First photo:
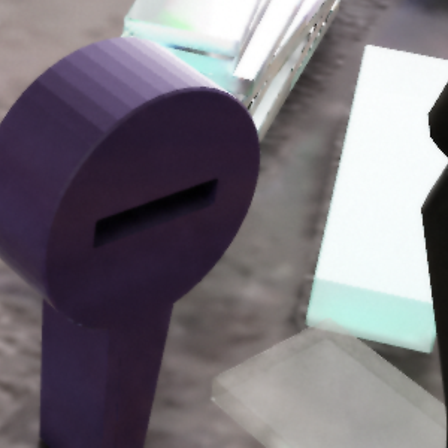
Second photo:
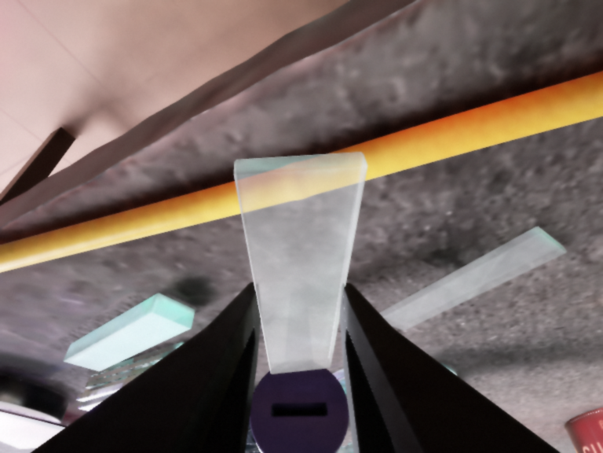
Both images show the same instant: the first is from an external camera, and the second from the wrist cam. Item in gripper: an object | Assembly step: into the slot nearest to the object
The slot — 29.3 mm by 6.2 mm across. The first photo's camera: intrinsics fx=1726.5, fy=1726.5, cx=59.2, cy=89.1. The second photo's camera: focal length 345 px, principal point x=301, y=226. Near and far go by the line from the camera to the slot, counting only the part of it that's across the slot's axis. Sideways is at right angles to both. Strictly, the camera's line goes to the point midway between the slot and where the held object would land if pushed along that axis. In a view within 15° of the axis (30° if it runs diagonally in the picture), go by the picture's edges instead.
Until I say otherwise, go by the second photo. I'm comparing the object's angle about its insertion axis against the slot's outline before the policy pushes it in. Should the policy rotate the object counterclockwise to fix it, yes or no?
No.

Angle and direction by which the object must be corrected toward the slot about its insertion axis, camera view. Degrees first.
5° clockwise

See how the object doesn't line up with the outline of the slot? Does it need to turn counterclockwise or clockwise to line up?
clockwise

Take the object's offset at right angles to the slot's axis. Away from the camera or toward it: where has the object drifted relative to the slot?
Away from it

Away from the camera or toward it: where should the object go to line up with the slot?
Toward it

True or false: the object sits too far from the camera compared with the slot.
True
